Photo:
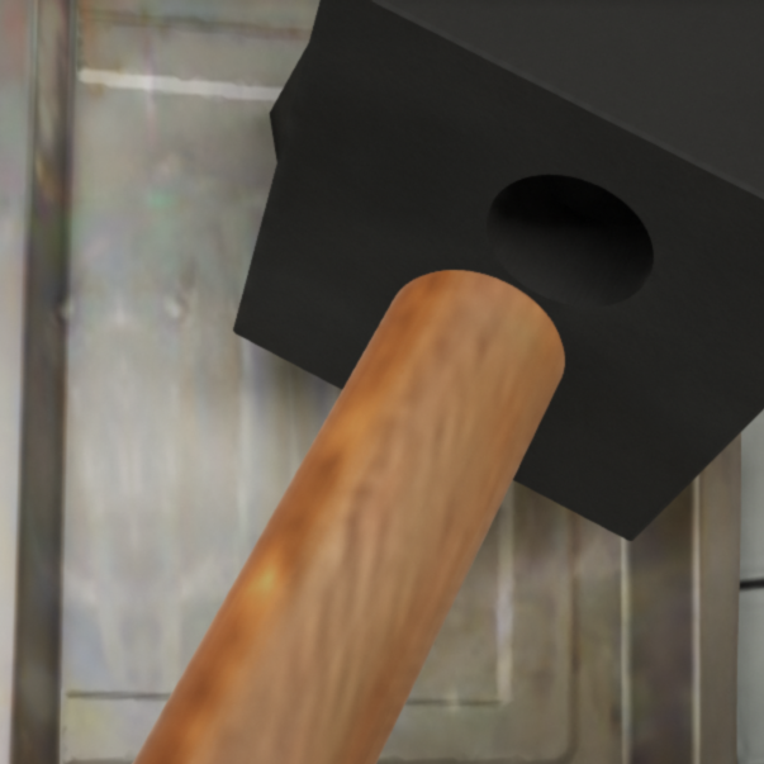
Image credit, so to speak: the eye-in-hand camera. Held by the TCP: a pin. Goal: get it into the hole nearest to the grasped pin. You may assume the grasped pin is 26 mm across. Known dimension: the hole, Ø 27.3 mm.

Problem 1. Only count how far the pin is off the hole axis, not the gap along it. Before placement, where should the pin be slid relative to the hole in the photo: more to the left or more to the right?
It should be slid more to the right.
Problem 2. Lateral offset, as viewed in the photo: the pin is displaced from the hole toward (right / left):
Left
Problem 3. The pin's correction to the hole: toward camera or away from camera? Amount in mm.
Away from camera, 12.9 mm.
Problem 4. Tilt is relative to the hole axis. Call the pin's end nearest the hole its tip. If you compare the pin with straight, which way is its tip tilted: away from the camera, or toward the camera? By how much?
Away from the camera, 4 degrees
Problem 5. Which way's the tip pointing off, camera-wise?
Away from the camera.
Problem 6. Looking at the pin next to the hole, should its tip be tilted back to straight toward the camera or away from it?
Its tip should be tilted back toward the camera.
